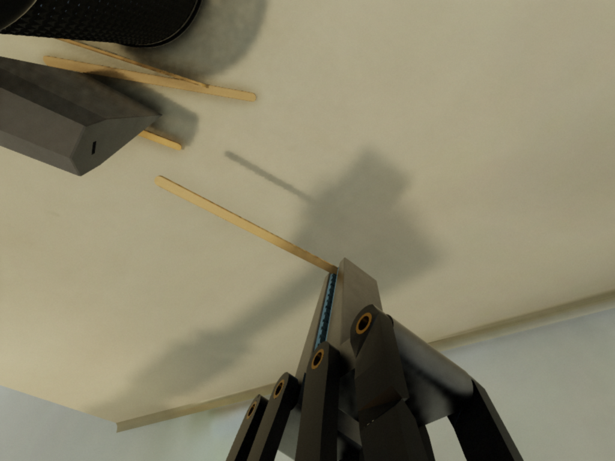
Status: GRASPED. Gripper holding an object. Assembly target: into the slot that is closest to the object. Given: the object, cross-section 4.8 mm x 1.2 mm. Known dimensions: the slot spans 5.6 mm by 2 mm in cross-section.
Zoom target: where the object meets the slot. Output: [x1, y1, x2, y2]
[70, 110, 230, 270]
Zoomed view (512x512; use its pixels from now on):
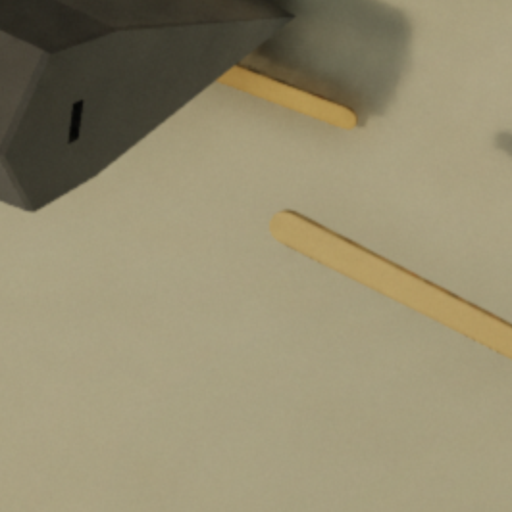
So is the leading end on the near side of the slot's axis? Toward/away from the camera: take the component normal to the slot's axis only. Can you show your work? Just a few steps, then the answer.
Leading end at (272, 219), slot at (75, 121)
Gap along the axis ≈ 22.1 mm
Pushed straight in, it lands at (78, 136)
Its miss has a component of 8.9 px to the far side
Scale that way ≈ 4.21 px/mm
Offset = 8.9 / 4.21 = 2.1 mm
So: no
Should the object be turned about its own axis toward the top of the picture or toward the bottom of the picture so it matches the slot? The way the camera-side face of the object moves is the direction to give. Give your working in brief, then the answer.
Across its leading end, its midline runs from (266, 233) to (278, 204)
Matched to the slot, that would run from (267, 232) to (276, 205)
So it's rolled about 9° toward the top of the picture
So: down
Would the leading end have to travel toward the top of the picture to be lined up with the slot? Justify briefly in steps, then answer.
Leading end at (272, 219), slot at (75, 121)
Gap along the axis ≈ 22.1 mm
Pushed straight in, it lands at (78, 136)
Its miss has a component of 12.8 px toward the bottom of the picture
Scale that way ≈ 8.11 px/mm
Offset = 12.8 / 8.11 = 1.6 mm
So: yes
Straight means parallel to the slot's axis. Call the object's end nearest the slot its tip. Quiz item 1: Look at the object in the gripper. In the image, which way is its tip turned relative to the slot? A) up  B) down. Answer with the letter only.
A
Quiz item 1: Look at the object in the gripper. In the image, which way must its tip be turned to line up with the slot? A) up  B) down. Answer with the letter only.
B
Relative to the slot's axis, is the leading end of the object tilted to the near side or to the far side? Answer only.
far side
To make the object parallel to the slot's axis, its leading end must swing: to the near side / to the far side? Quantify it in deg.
near side, 4°
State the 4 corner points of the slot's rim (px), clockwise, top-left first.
(72, 103), (83, 98), (78, 138), (68, 144)
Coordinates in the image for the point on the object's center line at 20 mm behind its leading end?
(416, 292)
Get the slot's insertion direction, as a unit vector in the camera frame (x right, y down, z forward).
[-0.84, -0.38, -0.38]
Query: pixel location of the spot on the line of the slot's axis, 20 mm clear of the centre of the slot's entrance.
(256, 199)
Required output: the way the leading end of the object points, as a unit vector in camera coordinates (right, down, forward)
[-0.83, -0.46, -0.32]
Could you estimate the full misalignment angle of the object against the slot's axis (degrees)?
6°
